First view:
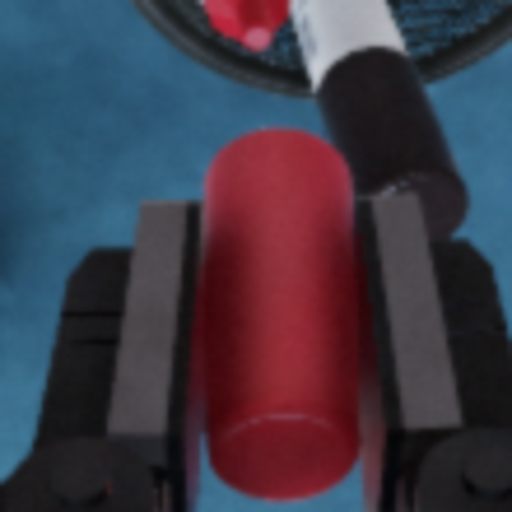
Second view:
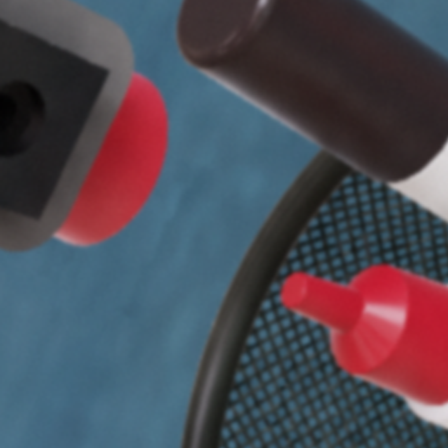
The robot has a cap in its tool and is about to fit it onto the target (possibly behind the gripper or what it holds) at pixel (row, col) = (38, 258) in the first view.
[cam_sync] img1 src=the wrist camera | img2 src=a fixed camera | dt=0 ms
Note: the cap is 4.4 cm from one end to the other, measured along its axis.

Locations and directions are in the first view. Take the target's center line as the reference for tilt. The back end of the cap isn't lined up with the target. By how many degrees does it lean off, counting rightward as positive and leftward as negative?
-8°
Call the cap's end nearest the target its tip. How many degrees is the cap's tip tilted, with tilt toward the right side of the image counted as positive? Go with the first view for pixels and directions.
8°
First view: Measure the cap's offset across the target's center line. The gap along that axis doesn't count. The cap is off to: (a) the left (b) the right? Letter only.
a
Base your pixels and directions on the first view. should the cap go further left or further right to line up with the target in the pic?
further right
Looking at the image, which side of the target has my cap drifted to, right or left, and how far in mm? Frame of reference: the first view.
Left, 3.4 mm
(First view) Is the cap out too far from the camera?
Yes
